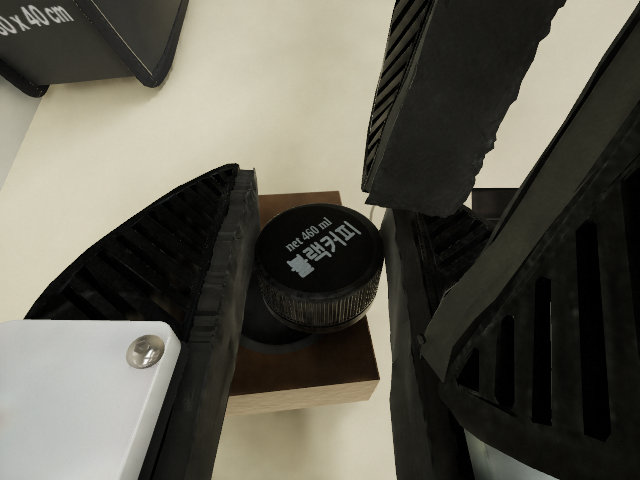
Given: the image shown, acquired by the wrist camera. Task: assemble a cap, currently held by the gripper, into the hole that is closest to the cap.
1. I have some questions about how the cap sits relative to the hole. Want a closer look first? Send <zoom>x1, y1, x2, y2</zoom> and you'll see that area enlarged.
<zoom>120, 110, 450, 440</zoom>
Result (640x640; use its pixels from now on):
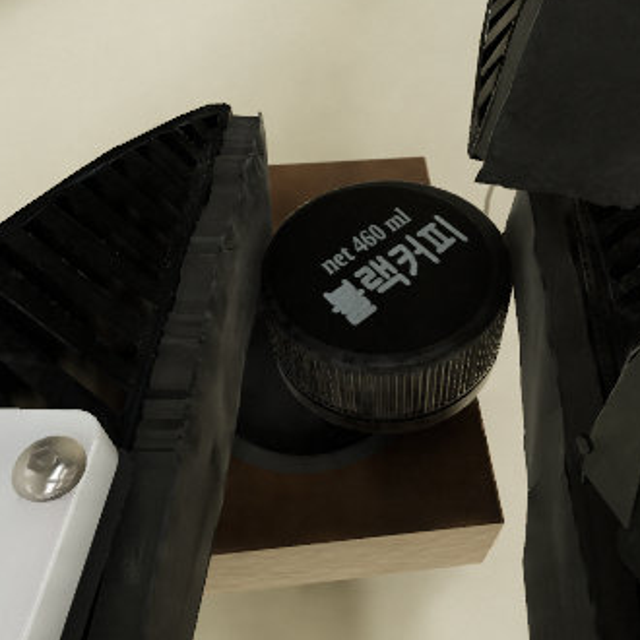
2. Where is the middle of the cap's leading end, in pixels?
[387, 332]
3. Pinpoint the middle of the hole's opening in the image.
[313, 349]
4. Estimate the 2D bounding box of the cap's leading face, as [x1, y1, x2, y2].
[274, 251, 499, 434]
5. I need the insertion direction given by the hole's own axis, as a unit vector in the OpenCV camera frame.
[-0.03, 0.62, 0.78]
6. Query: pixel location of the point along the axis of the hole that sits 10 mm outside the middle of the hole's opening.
[310, 320]
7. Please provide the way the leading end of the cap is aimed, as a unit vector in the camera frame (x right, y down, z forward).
[-0.01, 0.68, 0.73]
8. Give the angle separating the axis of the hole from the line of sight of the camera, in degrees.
30.4
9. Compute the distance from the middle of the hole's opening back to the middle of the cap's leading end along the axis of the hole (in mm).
7
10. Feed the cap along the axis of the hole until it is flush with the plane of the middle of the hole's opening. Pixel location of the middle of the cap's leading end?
[386, 353]
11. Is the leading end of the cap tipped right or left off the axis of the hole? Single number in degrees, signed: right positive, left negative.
1.3
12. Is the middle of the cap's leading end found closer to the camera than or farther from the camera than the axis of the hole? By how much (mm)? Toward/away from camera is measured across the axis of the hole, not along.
1 mm closer
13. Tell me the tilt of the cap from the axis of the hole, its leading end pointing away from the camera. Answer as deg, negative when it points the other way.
-4.3
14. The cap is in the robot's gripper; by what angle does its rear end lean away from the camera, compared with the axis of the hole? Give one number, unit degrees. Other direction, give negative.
4.3
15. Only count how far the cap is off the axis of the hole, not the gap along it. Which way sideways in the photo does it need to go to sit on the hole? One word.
left
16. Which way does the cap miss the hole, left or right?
right
